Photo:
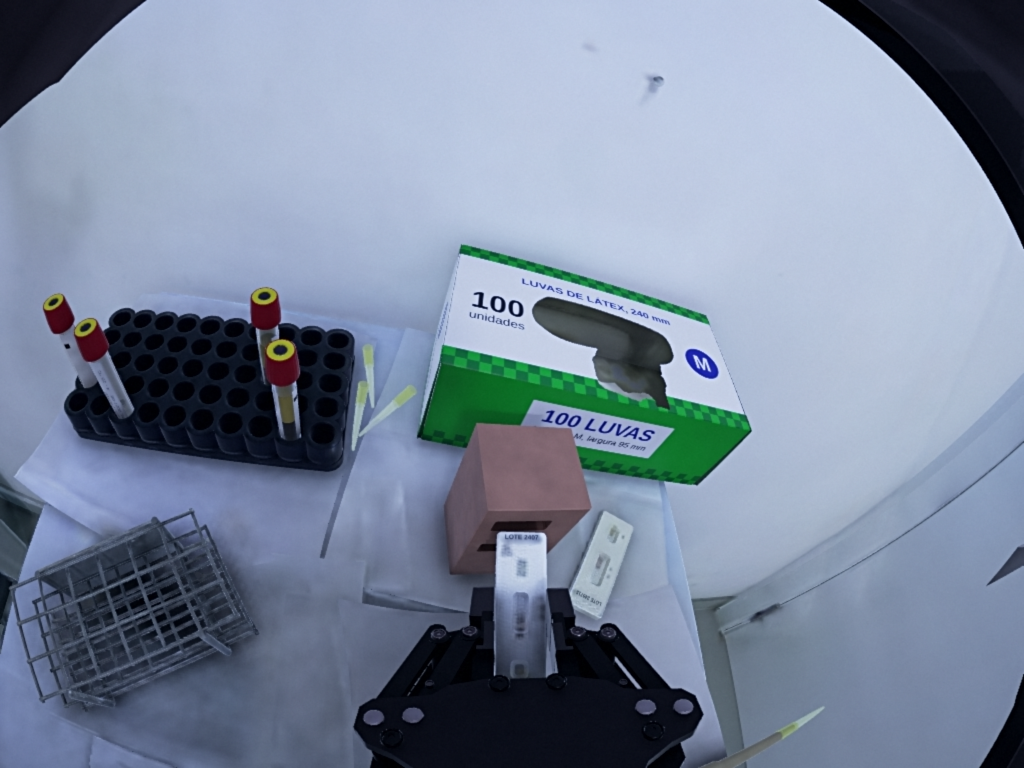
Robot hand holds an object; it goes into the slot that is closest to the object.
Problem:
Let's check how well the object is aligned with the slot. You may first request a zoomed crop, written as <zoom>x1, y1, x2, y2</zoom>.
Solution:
<zoom>410, 500, 660, 750</zoom>
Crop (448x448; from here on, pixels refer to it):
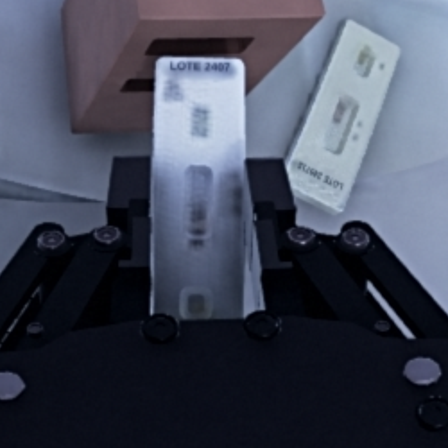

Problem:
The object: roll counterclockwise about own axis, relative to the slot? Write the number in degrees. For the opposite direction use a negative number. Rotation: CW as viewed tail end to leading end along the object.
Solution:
16

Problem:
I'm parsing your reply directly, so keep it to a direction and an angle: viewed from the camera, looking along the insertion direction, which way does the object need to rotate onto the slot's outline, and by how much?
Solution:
clockwise 16°

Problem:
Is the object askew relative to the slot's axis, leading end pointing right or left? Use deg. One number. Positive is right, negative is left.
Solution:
10

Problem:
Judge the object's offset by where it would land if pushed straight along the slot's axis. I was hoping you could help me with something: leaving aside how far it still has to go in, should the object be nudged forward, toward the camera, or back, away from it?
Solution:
back

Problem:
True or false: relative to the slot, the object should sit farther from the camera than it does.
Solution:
True
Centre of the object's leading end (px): (199, 60)
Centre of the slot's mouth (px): (199, 46)
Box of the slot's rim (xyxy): [142, 36, 256, 55]
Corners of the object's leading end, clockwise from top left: (156, 55), (243, 57), (242, 64), (156, 62)
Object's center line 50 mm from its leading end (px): (196, 274)
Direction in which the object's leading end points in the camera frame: [0.02, -0.77, 0.63]
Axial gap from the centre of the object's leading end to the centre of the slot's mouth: 5.4 mm
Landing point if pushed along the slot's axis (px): (196, 39)
